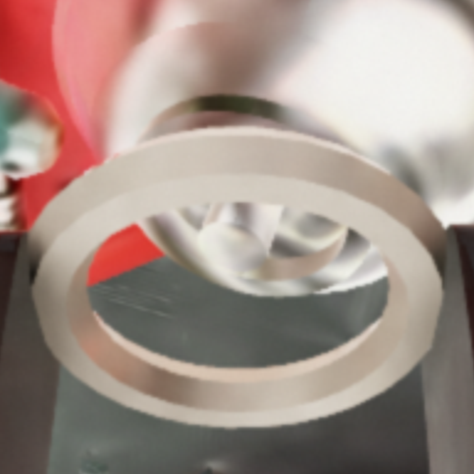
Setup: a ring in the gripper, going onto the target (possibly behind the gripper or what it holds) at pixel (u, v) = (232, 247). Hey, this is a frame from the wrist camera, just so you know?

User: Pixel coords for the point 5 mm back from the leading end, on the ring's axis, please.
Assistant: (237, 317)

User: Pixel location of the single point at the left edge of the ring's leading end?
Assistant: (32, 240)

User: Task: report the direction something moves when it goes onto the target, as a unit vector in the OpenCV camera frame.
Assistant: [0.32, -0.66, 0.68]

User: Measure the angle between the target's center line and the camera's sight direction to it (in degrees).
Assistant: 51 degrees

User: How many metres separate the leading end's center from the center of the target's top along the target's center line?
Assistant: 0.0115 m

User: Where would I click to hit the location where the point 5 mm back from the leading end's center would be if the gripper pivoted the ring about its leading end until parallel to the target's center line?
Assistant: (223, 315)

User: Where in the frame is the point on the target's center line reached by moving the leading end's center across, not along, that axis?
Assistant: (201, 326)

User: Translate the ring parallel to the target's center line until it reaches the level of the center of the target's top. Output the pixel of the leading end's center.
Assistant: (268, 193)

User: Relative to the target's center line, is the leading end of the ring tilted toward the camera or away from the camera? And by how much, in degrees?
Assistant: Away, 4 degrees

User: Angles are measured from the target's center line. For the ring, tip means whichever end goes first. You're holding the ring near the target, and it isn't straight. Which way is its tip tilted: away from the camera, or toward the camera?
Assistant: away

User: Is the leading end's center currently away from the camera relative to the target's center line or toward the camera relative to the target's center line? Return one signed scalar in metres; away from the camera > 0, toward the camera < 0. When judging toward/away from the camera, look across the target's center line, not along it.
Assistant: -0.0103

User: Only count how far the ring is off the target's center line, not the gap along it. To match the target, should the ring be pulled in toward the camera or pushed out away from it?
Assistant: Pushed out

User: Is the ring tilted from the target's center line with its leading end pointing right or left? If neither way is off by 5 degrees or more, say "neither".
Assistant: Left

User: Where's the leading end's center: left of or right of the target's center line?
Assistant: Right

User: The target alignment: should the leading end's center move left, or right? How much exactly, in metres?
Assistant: Left, 0.0016 m
